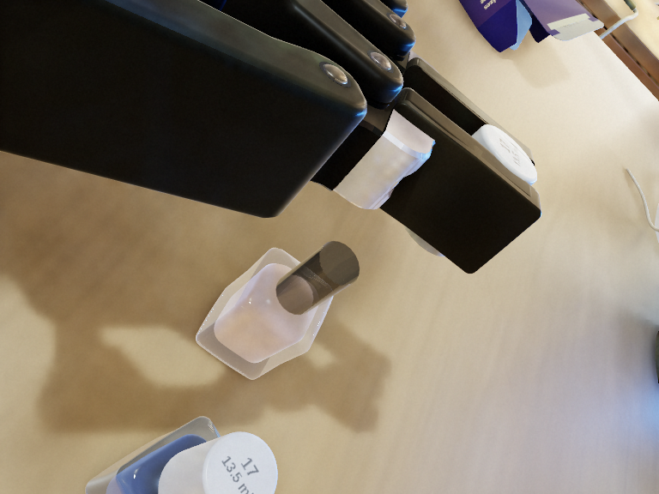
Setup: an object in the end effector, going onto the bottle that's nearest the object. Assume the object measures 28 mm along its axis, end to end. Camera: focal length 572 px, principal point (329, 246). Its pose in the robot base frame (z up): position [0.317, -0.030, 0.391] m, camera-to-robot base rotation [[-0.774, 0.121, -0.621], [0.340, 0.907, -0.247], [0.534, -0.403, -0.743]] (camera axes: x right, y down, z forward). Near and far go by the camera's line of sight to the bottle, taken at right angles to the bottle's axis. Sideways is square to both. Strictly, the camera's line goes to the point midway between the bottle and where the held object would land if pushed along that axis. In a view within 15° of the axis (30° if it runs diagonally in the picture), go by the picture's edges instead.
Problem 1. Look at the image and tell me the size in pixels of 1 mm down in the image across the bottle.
3.7
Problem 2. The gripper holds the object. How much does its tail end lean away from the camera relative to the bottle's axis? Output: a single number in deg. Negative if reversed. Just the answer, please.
+12.8
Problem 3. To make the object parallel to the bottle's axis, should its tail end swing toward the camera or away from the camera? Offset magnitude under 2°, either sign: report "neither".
Toward
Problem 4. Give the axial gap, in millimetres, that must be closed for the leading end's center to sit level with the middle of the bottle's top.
26.7 mm
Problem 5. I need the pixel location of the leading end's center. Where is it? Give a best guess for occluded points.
(425, 228)
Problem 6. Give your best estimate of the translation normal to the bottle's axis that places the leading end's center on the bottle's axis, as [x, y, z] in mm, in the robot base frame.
[6.6, -3.0, 0.0]
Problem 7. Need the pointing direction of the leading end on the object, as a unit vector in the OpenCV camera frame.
[-0.58, 0.58, 0.57]
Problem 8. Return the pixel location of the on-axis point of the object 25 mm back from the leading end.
(502, 159)
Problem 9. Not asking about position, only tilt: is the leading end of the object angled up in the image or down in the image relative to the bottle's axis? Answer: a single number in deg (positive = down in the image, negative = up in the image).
+7.6
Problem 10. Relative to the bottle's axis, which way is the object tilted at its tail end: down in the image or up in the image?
Up
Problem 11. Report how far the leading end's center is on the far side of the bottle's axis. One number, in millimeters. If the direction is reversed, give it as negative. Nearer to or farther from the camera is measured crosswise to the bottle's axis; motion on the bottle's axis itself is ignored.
+5.4
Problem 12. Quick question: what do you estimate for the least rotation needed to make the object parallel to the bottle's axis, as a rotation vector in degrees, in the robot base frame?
[-11, 10, 0]
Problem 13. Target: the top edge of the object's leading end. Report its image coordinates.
(401, 201)
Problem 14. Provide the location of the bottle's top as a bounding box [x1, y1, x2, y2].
[319, 240, 359, 285]
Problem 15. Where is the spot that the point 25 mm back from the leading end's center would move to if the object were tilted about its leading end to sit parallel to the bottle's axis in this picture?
(503, 177)
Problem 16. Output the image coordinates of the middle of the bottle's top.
(339, 262)
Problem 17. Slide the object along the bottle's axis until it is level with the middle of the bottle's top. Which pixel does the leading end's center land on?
(361, 269)
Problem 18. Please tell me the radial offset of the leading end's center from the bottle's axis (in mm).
7.2 mm
